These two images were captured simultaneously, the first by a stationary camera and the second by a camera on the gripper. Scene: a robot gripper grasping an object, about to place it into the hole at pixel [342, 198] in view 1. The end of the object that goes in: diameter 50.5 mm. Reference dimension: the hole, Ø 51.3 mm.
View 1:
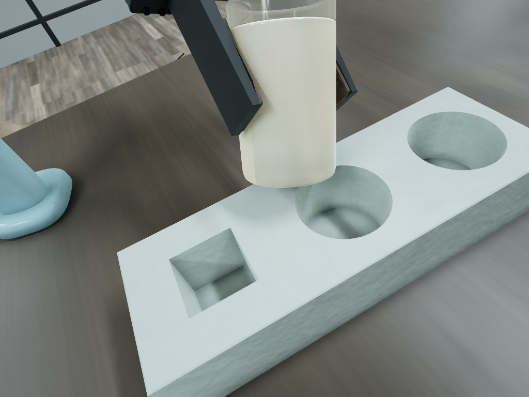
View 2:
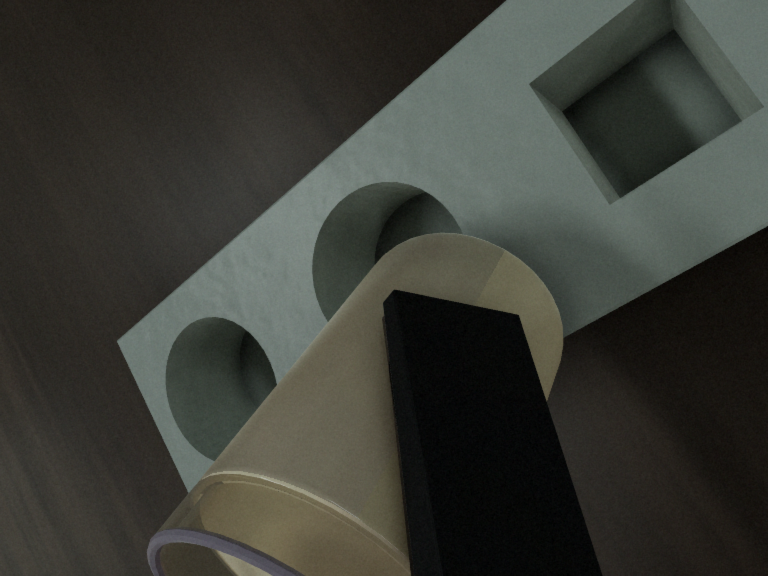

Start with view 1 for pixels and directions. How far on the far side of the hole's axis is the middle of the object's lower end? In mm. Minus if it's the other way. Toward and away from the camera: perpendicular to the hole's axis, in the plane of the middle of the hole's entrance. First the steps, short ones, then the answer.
View 1: leading end at [289, 173], hole at [342, 198]
View 2: leading end at [463, 315], hole at [386, 272]
Let g be the gap along the axis, d the offset away from view 1's camera, and s the offset to the right in view 1
s ≈ -27.0 mm
In view 1 it looks 14.1 mm out along the axis: 0.64 g + 0.77 d + 0.09 s = 14.1
In view 2 it looks 13.4 mm across the axis (down is positive): 1.0 d - 0.06 s = 13.4
Solving: g = 11.7 mm, d = 11.8 mm
=> 11.8
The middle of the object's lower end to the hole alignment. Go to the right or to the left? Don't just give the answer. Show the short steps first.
Leading end at [289, 173], hole at [342, 198]
Gap along the axis ≈ 11.7 mm
Pushed straight in, it lands at [291, 187]
Its miss has a component of 48.9 px to the left
Scale that way ≈ 1.81 px/mm
Offset = 48.9 / 1.81 = 27.0 mm
=> Right
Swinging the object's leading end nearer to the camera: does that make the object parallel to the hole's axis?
No
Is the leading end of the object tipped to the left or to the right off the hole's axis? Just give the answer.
Left
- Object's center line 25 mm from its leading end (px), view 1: [286, 128]
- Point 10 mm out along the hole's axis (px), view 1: [341, 186]
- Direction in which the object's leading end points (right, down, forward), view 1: [0.08, 0.94, 0.34]
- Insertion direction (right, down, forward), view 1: [0.18, 0.64, 0.75]
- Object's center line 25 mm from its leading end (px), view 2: [425, 383]
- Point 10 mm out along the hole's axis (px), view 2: [369, 274]
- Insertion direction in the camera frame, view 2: [0.47, -0.09, 0.88]
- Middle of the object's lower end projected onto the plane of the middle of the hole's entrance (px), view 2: [479, 310]
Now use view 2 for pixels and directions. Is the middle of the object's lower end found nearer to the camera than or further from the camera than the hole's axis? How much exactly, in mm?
Nearer, 24.8 mm
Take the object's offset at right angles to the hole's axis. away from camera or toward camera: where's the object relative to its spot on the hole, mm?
toward camera, 24.8 mm
